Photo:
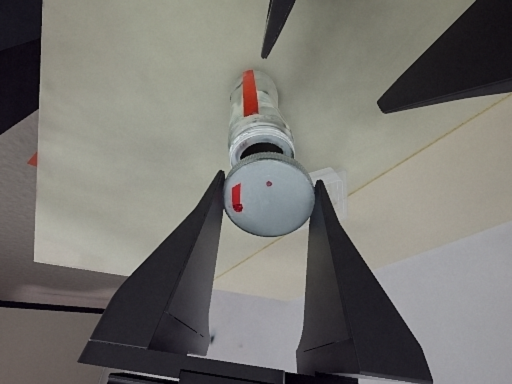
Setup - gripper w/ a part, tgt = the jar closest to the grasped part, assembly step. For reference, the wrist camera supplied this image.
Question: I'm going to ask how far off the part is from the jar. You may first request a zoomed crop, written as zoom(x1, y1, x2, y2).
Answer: zoom(190, 120, 360, 290)
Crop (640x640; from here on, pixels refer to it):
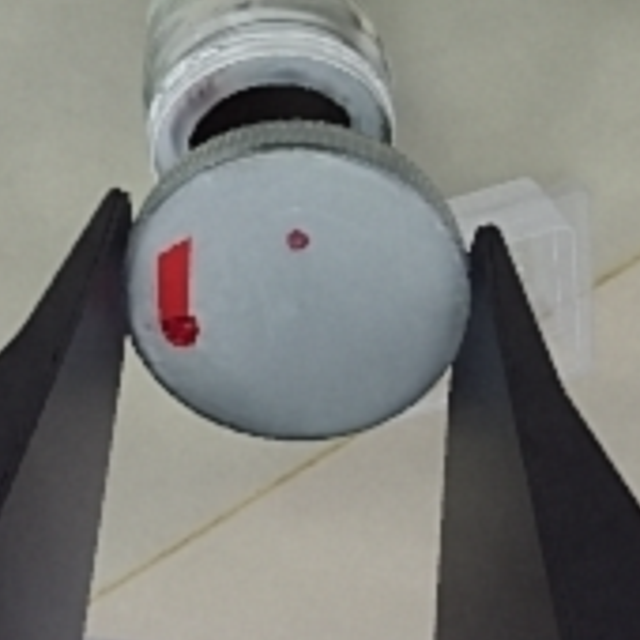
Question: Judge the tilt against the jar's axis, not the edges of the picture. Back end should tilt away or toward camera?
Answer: away
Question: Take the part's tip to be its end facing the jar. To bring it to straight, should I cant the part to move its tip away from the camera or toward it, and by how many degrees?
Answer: Tip toward the camera, 18.3°
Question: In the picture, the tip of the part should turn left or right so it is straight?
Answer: left
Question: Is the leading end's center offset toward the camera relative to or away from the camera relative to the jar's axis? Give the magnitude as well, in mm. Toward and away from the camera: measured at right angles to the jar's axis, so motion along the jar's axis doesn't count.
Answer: 0.3 mm away
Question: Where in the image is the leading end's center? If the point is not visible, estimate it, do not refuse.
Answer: [293, 276]
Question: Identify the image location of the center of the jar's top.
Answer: [272, 159]
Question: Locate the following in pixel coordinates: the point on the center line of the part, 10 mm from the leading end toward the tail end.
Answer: [291, 311]
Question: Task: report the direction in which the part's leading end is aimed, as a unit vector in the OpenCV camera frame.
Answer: [0.09, -0.50, 0.86]
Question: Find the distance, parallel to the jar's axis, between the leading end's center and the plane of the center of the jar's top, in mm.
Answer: 29.1 mm
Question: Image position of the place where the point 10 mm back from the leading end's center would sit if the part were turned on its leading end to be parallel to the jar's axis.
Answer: [301, 326]
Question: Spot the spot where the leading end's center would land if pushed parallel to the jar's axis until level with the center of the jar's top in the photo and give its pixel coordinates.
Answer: [277, 159]
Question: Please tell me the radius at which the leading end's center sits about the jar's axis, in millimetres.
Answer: 0.9
